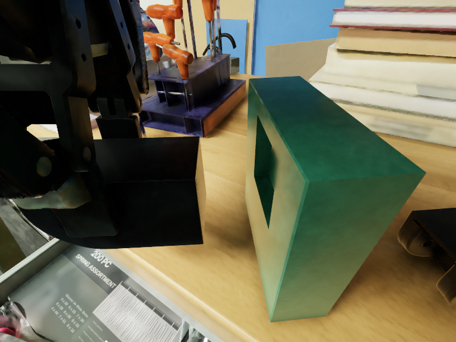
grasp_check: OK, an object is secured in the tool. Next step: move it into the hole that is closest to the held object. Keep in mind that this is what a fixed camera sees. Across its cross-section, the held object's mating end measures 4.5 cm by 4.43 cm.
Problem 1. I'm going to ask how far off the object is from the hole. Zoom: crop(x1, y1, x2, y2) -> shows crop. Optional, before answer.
crop(50, 40, 300, 290)
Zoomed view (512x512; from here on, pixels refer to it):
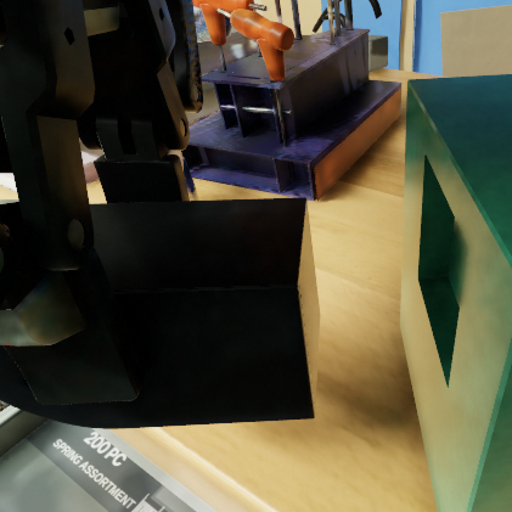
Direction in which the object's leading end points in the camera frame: [1.00, -0.06, 0.03]
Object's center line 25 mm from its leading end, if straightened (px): x=221, y=309
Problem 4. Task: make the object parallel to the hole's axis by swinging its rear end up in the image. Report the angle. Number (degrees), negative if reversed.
-1
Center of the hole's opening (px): x=436, y=267
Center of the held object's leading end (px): x=312, y=302
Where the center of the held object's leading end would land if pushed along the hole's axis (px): x=433, y=293
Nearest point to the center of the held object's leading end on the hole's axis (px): x=308, y=277
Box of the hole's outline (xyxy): [417, 152, 468, 389]
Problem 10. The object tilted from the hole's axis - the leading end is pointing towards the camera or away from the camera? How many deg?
1° towards
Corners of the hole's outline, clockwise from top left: x=425, y=152, x=468, y=246, x=448, y=389, x=417, y=279
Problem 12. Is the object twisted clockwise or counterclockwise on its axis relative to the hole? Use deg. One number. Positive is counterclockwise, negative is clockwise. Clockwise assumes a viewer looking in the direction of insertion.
+4
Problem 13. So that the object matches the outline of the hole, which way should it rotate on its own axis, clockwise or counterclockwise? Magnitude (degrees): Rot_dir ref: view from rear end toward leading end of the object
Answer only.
4° clockwise
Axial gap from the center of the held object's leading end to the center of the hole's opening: 34.4 mm
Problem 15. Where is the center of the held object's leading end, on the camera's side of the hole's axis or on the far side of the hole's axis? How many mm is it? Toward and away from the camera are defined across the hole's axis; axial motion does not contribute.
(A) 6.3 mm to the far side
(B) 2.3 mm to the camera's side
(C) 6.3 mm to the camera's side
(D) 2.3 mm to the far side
A
